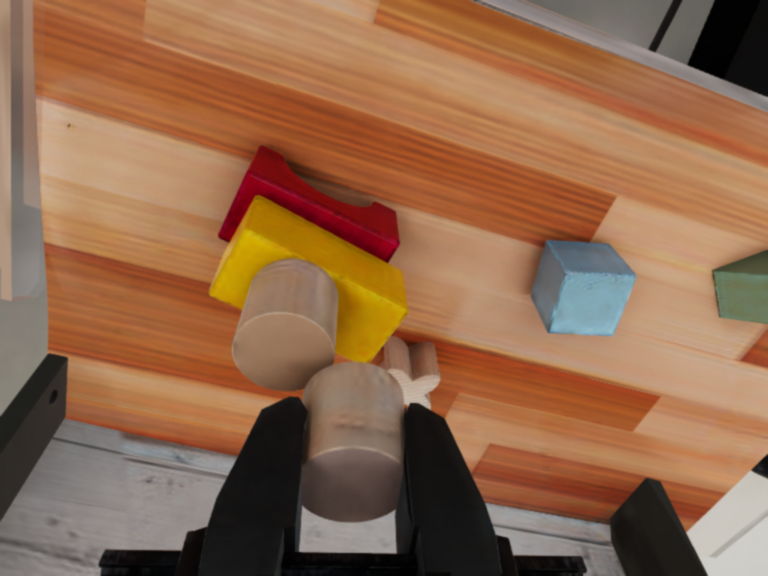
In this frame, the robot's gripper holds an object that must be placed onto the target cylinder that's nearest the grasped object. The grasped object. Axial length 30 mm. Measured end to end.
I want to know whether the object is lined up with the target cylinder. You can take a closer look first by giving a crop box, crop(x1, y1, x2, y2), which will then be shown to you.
crop(170, 160, 540, 530)
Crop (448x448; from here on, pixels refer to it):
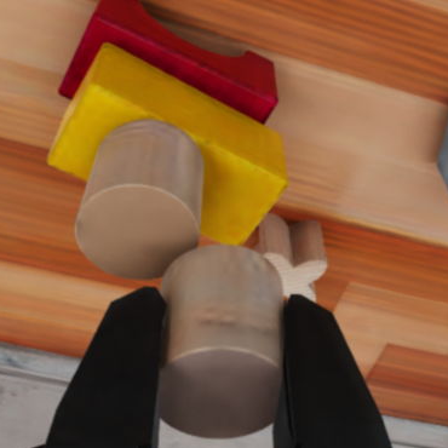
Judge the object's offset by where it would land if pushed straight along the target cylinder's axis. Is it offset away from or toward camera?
Away
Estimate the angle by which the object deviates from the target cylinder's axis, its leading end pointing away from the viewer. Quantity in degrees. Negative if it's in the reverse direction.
-1
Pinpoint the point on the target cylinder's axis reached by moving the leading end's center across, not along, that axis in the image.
(135, 244)
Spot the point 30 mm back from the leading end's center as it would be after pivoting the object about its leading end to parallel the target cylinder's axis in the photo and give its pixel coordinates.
(220, 394)
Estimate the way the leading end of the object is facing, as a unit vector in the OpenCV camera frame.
[-0.03, -0.55, 0.84]
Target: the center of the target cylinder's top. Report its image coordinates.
(137, 235)
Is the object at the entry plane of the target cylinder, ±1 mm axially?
No
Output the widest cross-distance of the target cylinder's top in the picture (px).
126 px
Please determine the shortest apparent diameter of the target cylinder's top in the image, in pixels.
96 px
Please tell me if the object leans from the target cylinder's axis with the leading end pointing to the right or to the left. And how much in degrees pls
0°
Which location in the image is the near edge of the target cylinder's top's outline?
(139, 184)
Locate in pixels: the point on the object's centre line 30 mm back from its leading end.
(220, 395)
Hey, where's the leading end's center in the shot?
(222, 288)
